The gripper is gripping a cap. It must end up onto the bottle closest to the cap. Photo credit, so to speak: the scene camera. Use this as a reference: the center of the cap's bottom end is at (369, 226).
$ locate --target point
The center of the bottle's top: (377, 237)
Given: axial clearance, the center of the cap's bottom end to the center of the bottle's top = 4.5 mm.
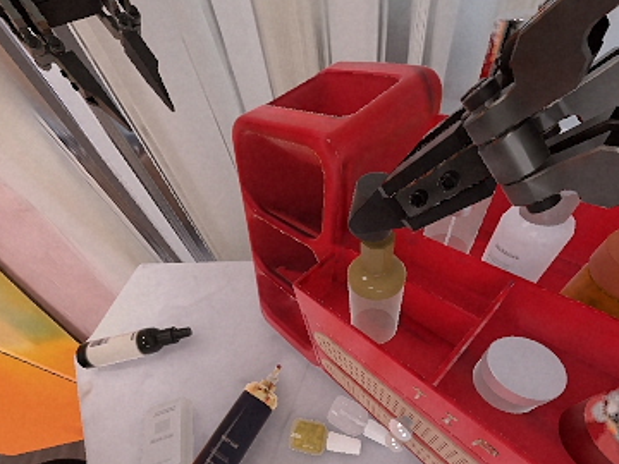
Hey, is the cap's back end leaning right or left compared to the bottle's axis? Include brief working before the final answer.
Lower end at (369, 226)
10 mm back along its center line: (374, 210)
If it were straight, that would be at (369, 209)
The difference has a component of 4.9 px right
At about 2.19 px/mm, that's 4.9 / 2.19 = 2.2 mm
Its back end leans asin(2.2 / 10) = 13° that way, so its lower end points left
Answer: Right
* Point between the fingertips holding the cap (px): (361, 216)
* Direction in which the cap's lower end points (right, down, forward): [-0.05, 0.53, 0.84]
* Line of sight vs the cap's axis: 49 degrees
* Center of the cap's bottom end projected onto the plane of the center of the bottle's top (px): (369, 233)
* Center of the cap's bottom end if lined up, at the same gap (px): (378, 230)
